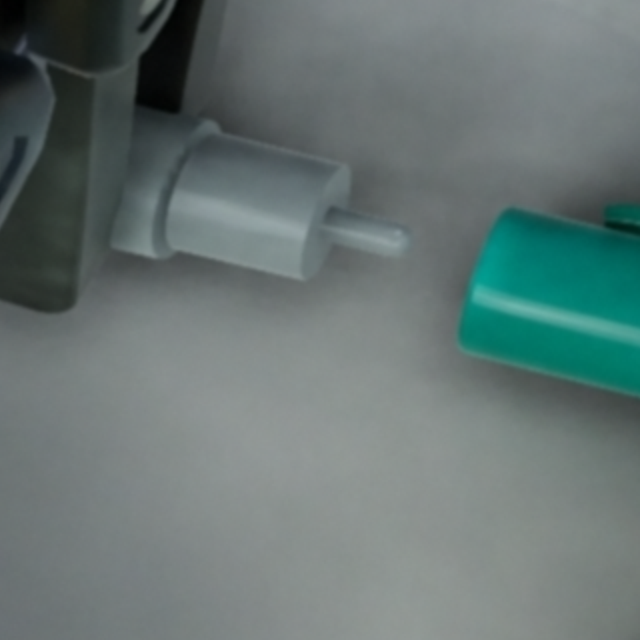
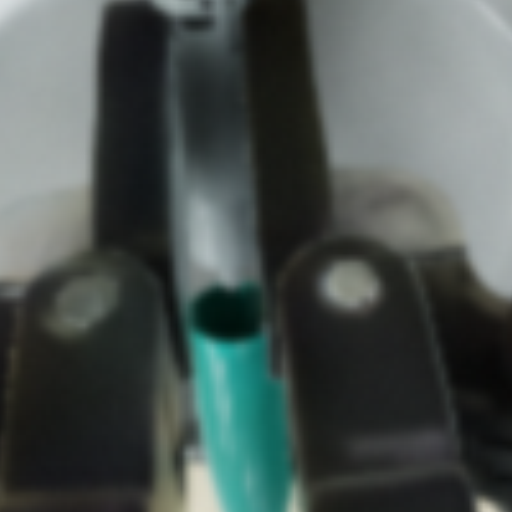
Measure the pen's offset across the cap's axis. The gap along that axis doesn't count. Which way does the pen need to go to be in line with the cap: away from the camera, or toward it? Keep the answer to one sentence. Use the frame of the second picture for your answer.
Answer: It needs to go away from the camera.
